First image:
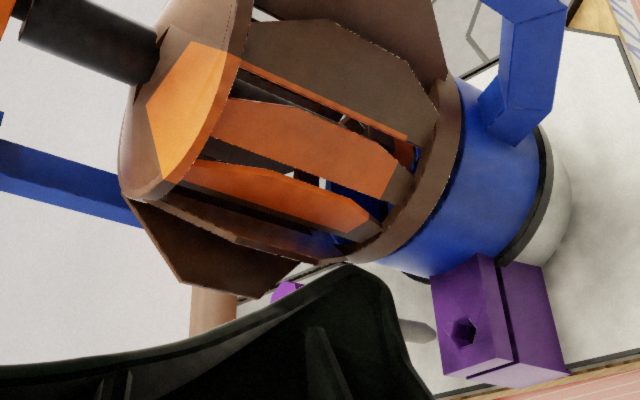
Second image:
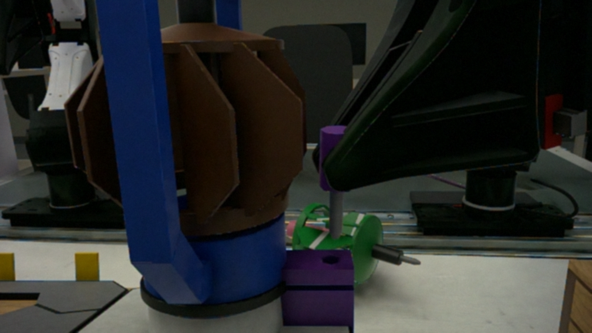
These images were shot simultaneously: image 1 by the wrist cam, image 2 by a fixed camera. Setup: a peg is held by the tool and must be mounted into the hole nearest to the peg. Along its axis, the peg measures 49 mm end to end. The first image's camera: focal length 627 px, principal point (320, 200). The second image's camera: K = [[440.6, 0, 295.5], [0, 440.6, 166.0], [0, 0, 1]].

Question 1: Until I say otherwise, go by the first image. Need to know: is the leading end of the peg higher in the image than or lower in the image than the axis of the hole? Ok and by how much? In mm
2.7 mm lower

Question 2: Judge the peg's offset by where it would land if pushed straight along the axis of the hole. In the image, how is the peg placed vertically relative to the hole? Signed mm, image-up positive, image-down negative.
-2.7 mm

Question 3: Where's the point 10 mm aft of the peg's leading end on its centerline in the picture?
(405, 330)

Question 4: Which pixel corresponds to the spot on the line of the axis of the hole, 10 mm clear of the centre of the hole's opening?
(438, 326)

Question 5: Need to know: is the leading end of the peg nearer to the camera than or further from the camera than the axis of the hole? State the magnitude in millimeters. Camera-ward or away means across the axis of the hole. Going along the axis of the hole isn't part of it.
0.5 mm further

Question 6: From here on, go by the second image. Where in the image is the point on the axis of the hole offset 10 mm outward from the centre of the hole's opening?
(330, 238)

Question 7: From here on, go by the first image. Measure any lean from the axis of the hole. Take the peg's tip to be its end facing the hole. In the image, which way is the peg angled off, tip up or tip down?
Tip up

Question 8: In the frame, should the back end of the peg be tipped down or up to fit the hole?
up

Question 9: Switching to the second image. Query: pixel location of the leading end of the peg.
(335, 237)

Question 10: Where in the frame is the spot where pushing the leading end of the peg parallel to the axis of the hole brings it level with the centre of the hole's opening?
(335, 260)

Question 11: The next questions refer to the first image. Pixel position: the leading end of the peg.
(433, 335)

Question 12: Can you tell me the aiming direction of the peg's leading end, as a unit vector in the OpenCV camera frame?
[0.83, 0.23, 0.51]

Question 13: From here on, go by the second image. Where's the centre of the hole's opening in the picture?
(330, 259)

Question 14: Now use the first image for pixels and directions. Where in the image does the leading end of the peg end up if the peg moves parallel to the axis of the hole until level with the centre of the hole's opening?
(460, 341)

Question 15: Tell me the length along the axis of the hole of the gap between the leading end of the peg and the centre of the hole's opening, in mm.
11.1

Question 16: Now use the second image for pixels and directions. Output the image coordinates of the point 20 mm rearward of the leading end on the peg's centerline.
(336, 195)

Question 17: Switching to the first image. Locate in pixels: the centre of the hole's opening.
(463, 332)

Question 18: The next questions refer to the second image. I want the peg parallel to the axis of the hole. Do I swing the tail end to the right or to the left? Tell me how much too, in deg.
2 degrees left

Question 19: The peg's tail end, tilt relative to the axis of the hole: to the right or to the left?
right
